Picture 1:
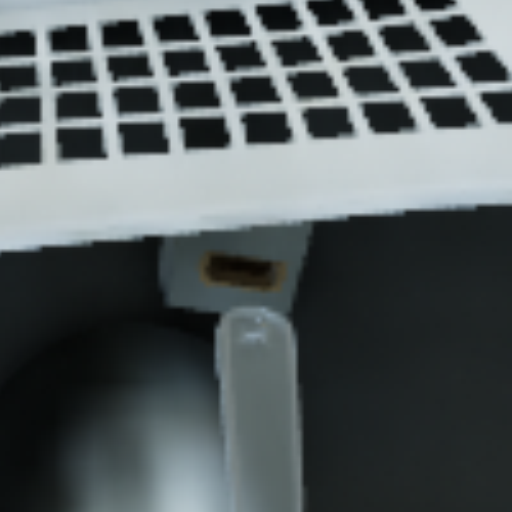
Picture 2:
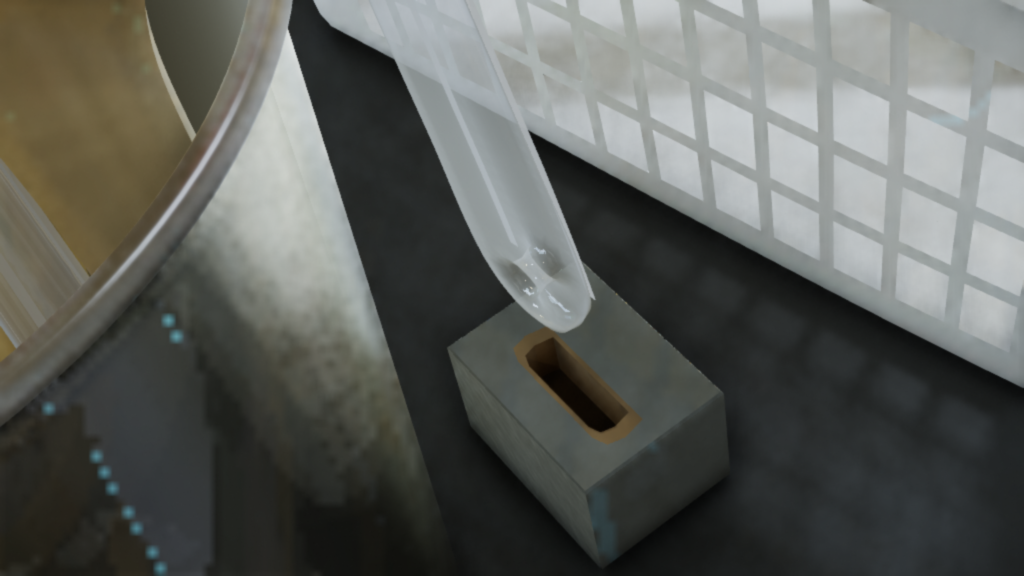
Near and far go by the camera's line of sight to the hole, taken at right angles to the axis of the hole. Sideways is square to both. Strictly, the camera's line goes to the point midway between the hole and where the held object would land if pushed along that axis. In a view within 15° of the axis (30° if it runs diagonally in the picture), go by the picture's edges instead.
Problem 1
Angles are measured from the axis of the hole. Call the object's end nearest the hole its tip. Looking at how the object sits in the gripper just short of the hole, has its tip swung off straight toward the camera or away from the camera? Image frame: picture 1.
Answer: Its tip has swung 1.6° toward the camera.

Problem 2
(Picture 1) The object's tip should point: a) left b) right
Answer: a

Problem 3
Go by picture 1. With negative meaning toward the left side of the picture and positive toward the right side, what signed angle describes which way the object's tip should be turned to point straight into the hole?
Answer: -6.7°

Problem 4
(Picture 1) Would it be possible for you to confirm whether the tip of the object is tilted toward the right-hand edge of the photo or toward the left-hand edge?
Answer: It is tilted toward the right-hand edge.

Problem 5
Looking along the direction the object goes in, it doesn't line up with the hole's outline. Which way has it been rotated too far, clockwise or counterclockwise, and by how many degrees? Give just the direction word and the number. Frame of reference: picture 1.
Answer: counterclockwise 5.9

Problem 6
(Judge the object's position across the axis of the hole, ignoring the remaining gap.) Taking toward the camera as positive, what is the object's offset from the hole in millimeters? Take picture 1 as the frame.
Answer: -1.8 mm
